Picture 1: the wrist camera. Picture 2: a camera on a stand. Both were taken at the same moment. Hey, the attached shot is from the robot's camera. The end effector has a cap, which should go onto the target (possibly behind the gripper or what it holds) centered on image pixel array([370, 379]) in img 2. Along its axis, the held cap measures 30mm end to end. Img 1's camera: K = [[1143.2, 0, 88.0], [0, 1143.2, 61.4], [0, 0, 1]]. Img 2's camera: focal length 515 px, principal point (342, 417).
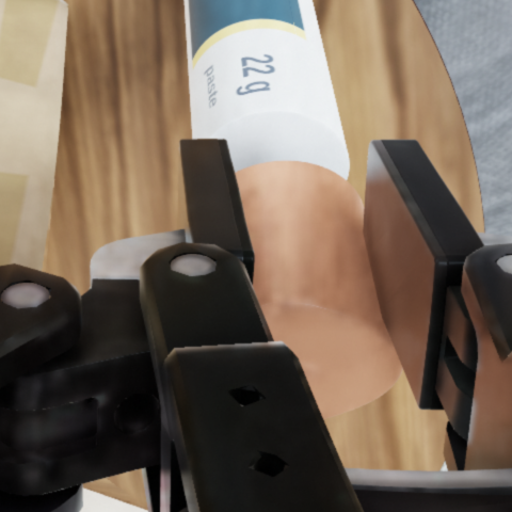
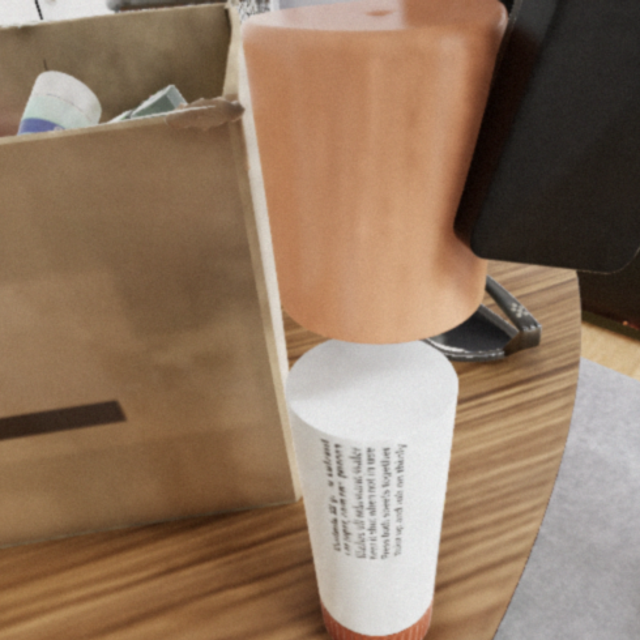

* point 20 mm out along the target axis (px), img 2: (367, 257)
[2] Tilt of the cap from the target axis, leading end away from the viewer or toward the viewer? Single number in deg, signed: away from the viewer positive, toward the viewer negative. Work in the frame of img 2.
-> +1
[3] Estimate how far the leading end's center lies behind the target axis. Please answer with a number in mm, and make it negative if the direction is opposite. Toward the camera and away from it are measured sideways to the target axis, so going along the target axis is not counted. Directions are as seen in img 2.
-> +0.9
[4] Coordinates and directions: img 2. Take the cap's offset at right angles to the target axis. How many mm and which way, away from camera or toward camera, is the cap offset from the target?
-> 0.9 mm away from the camera.
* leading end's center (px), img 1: (278, 224)
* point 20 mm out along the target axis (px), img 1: (283, 253)
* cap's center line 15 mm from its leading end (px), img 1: (290, 292)
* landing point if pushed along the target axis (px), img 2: (381, 375)
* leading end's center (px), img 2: (380, 286)
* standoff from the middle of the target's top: 15.3 mm
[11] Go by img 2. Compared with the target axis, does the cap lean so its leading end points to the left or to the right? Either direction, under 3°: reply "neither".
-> neither
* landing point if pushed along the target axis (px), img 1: (270, 163)
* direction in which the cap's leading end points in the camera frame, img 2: [0.05, 0.72, 0.69]
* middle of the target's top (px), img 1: (271, 171)
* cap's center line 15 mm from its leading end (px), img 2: (380, 171)
